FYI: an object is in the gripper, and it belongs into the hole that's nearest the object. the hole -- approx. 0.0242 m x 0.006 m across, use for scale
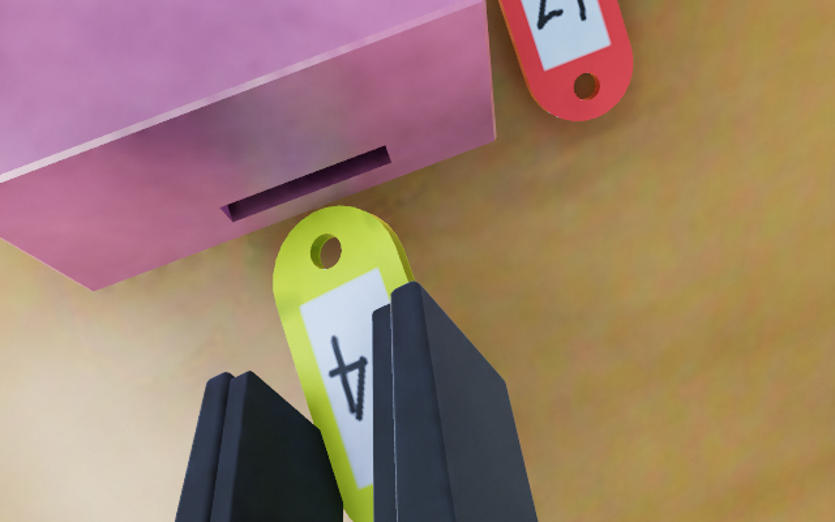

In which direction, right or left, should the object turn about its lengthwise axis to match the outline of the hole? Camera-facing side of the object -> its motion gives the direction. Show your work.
Across its leading end, its midline runs from (289, 229) to (346, 199)
Matched to the hole, that would run from (284, 226) to (350, 202)
So it's rolled about 19° left
So: right

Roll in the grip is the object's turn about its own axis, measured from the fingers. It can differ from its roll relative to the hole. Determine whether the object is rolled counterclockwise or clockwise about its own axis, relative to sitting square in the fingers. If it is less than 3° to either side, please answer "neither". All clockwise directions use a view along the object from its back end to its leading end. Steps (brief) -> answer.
Across its leading end, its midline runs from (289, 229) to (346, 199)
Square in the fingers, that would run from (289, 229) to (346, 199)
So it's rolled about 0°
So: neither

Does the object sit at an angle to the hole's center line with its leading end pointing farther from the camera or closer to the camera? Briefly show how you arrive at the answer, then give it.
Leading end at (317, 214)
20 mm back along its center line: (359, 336)
If it were straight, that would be at (359, 335)
The difference has a component of 1.0 px farther from the camera
At about 1.82 px/mm, that's 1.0 / 1.82 = 0.5 mm
Its back end leans asin(0.5 / 20) = 1° that way, so its leading end points closer to the camera
So: closer

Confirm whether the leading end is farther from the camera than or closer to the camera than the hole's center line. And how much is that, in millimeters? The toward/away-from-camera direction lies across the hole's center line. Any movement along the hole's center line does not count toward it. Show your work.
Leading end at (317, 214), hole at (307, 184)
Gap along the axis ≈ 0.1 mm
Pushed straight in, it lands at (317, 214)
Its miss has a component of 31.2 px farther from the camera
Scale that way ≈ 2.83 px/mm
Offset = 31.2 / 2.83 = 11.0 mm
So: 11.0 mm farther

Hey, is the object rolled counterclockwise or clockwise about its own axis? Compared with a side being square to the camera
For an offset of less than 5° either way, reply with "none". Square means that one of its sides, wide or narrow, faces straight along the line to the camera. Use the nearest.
counterclockwise
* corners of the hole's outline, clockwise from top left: (219, 207), (385, 145), (391, 162), (232, 222)
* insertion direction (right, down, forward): [-0.33, -0.89, 0.32]
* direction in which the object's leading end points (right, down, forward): [-0.33, -0.90, 0.29]
